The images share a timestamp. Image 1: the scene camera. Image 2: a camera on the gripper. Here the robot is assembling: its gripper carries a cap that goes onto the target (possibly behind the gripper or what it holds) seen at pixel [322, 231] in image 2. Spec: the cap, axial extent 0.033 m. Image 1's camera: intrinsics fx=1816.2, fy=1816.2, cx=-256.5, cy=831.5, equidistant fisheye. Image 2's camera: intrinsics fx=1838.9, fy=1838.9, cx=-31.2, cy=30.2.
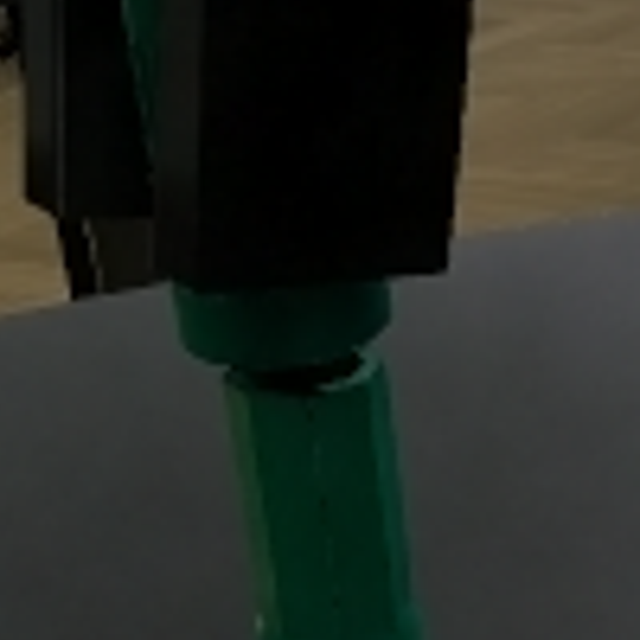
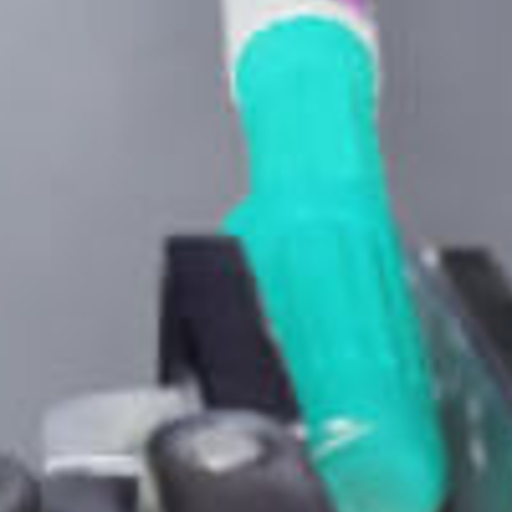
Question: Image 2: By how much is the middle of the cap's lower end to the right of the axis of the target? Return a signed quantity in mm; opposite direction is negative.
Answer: -1.8
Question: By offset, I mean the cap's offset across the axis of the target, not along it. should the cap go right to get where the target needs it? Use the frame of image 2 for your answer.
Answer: yes
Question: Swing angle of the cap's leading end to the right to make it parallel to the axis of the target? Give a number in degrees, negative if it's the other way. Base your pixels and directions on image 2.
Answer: 4
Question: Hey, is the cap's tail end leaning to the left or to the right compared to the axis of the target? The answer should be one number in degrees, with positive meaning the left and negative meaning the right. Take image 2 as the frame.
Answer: -4
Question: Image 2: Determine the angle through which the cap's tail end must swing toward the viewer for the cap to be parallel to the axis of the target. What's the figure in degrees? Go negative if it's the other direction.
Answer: 3
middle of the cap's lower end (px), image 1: (283, 322)
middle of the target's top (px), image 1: (303, 366)
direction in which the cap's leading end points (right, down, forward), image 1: [0.29, 0.75, 0.59]
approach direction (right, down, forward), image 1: [0.27, 0.81, 0.52]
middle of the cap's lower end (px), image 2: (305, 251)
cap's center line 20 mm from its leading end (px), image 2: (335, 391)
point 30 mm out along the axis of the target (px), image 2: (343, 432)
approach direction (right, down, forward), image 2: [0.11, -0.45, 0.89]
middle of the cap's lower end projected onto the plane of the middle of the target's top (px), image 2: (303, 231)
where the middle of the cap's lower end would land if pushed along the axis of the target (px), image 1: (289, 362)
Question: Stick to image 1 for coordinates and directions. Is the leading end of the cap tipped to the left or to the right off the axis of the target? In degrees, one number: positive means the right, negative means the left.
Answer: 0
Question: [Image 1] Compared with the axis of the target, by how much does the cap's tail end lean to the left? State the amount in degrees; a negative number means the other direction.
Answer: 0
